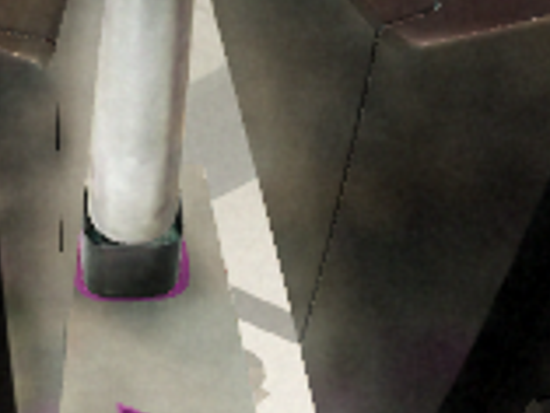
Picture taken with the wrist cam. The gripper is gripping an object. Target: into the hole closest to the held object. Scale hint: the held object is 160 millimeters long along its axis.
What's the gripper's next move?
Tilt the object's rear end 6° to the far side, pivoting on its leading end. Shift the object 2.0 mm to the far side. Then guide it straight in.
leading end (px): (129, 266)
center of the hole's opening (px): (130, 260)
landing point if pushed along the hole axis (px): (129, 269)
